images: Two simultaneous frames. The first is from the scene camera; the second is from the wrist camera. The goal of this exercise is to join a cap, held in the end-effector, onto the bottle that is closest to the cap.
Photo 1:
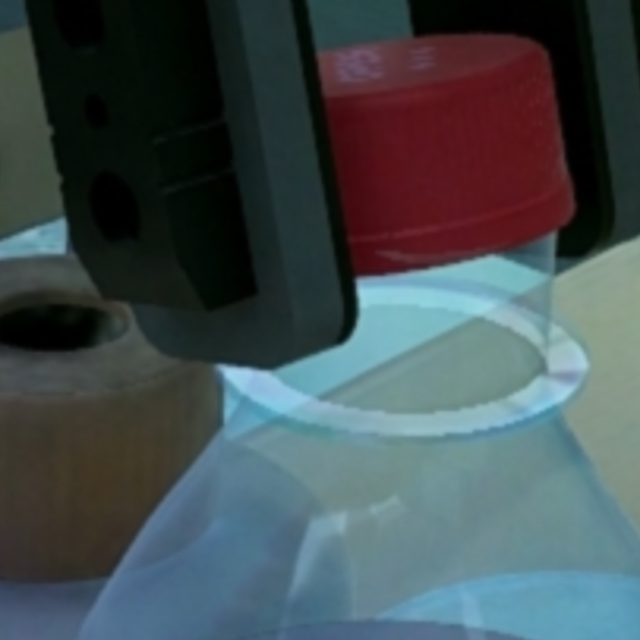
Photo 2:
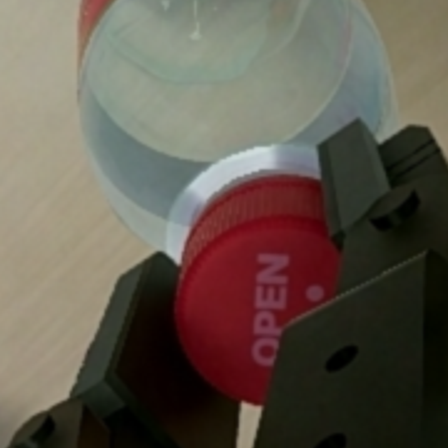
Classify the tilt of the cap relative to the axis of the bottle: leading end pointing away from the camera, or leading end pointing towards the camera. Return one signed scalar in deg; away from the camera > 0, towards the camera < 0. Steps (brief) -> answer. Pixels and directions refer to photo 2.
If it were straight, the cap would be seen about 38° from end-on
It's seen about 25° from end-on
Its back end leans 38 - 25 = 13° towards the camera, so its leading end points away from the camera
So: 13

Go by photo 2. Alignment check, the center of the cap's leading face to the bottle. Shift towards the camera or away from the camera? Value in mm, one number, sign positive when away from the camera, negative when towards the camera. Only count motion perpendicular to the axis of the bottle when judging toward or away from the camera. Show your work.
Photo 2: leading end at [283, 271], bottle at [272, 239]
Photo 1: leading end at [407, 234], bottle at [404, 348]
Let g be the gap along the axis, d the offset away from photo 2's camera, and s the offset to the right in photo 2
s ≈ 0.4 mm
In photo 2 it looks 4.7 mm out along the axis: 0.59 g + 0.8 d = 4.7
In photo 1 it looks 9.8 mm out along the axis: 0.9 g - 0.41 d + 0.16 s = 9.8
Solving: g = 10.1 mm, d = -1.6 mm
So: 1.6

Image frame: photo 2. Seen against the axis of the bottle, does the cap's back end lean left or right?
Left
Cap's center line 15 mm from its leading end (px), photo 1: [382, 65]
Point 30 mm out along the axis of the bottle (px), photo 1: [419, 25]
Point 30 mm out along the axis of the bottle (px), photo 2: [309, 376]
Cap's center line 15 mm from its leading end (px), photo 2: [284, 321]
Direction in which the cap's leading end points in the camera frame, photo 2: [0.02, -0.46, 0.89]
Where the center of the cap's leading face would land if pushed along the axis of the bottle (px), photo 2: [272, 230]
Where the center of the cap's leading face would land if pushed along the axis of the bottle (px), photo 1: [402, 339]

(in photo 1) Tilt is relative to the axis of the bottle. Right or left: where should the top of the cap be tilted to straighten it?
right
